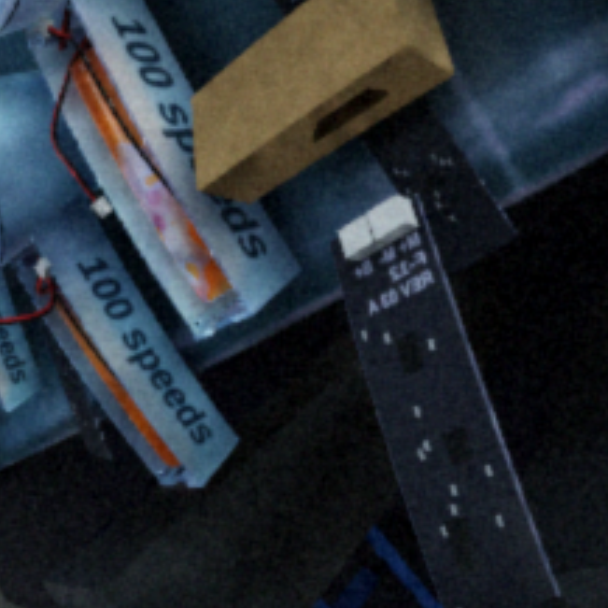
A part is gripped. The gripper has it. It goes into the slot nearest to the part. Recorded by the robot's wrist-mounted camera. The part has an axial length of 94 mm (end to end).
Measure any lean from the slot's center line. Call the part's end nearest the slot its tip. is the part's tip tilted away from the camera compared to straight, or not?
yes

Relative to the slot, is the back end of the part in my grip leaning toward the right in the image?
Yes

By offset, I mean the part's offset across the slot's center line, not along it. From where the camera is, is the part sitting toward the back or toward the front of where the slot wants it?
front
